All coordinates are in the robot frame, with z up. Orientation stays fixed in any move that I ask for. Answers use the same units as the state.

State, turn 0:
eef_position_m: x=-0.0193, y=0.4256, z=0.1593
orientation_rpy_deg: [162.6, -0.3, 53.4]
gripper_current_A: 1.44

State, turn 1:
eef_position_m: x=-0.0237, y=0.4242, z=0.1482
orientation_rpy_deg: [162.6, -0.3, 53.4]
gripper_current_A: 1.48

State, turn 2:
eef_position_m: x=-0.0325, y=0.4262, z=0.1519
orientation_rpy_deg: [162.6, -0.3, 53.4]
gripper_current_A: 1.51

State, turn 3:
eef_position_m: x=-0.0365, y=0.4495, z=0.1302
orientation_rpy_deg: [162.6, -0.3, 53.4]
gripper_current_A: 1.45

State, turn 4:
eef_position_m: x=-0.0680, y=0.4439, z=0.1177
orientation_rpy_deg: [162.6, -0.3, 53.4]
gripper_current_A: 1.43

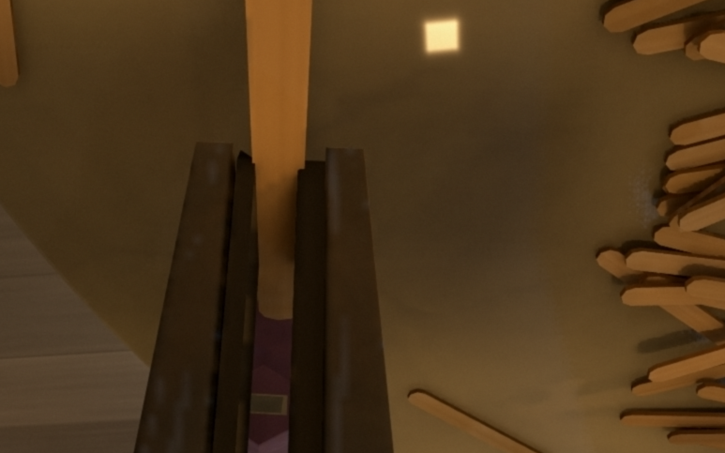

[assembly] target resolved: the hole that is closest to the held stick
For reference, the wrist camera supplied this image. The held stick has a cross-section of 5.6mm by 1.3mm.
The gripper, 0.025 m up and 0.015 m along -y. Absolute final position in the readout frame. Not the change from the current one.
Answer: x=-0.0680, y=0.4289, z=0.1427
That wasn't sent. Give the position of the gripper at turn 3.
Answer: x=-0.0365, y=0.4495, z=0.1302
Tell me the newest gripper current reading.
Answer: 1.43 A
